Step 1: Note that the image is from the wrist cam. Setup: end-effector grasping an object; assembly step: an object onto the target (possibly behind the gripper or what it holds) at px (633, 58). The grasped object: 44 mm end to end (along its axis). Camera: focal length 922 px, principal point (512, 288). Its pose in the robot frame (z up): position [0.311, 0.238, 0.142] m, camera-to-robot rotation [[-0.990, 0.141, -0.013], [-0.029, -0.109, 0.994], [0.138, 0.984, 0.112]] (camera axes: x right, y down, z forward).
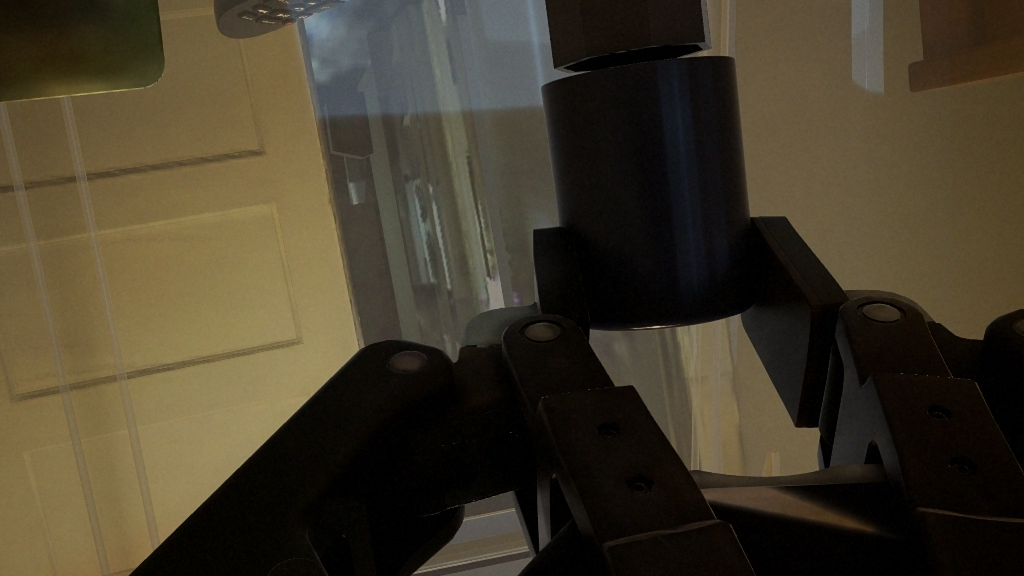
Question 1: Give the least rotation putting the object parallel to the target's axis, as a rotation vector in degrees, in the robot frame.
[0, 0, 0]

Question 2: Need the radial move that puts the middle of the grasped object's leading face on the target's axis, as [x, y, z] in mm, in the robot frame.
[-0.1, 2.0, 0.0]

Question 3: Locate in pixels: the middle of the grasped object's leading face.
(636, 73)

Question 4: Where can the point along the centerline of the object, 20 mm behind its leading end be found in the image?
(649, 185)

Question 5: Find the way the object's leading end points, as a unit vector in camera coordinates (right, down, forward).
[-0.13, -0.99, -0.11]

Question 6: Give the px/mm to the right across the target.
5.6

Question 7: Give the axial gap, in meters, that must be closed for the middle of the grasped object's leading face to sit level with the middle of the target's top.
0.0029 m

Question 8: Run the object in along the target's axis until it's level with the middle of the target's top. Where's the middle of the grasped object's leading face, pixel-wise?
(634, 57)

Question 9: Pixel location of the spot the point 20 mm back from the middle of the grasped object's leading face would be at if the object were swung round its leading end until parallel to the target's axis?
(649, 185)
